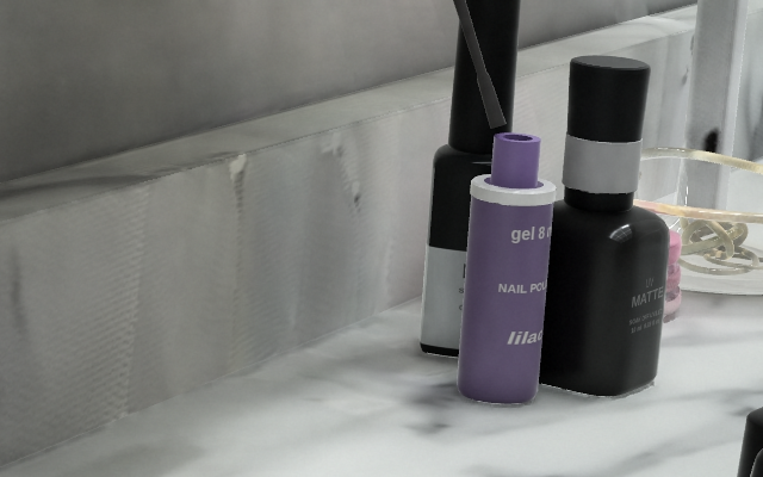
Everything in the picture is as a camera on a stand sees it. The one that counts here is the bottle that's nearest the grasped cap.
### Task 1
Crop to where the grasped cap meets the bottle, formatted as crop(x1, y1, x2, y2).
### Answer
crop(450, 0, 600, 150)
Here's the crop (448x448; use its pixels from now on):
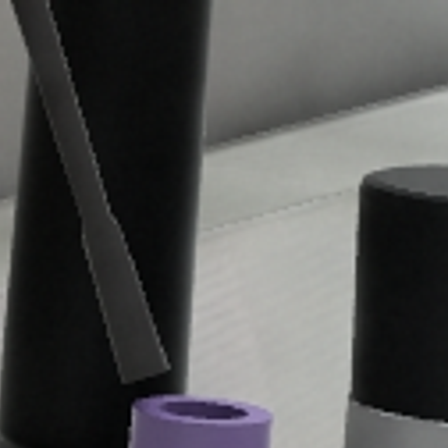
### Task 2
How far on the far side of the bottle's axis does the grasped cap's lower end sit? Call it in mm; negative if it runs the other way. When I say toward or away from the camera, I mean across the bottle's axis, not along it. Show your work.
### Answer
Bottom at (146, 376), bottle at (202, 410)
Gap along the axis ≈ 2.5 mm
Pushed straight in, it lands at (143, 407)
Its miss has a component of 2.0 px toward the camera
Scale that way ≈ 2.38 px/mm
Offset = 2.0 / 2.38 = 0.8 mm
So: -0.8
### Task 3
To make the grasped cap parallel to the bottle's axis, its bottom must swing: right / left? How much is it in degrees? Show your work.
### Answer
Bottom at (146, 376)
20 mm back along its center line: (70, 134)
If it were straight, that would be at (166, 126)
The difference has a component of 94.6 px left
At about 12.73 px/mm, that's 94.6 / 12.73 = 7.4 mm
Its back end leans asin(7.4 / 20) = 22° that way, so its bottom points right
So: left, 22°
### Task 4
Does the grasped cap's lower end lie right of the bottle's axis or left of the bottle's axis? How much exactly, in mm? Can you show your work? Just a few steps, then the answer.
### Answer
Bottom at (146, 376), bottle at (202, 410)
Gap along the axis ≈ 2.5 mm
Pushed straight in, it lands at (143, 407)
Its miss has a component of 59.3 px left
Scale that way ≈ 12.66 px/mm
Offset = 59.3 / 12.66 = 4.7 mm
So: left, 4.7 mm
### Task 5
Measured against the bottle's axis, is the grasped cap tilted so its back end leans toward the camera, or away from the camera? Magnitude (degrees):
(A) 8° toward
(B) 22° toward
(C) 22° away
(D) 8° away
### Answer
D
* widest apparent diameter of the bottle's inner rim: 90 px
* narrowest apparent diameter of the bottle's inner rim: 17 px
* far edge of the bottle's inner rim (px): (203, 401)
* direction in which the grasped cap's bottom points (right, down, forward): [0.30, 0.95, 0.07]
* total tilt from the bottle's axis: 23°
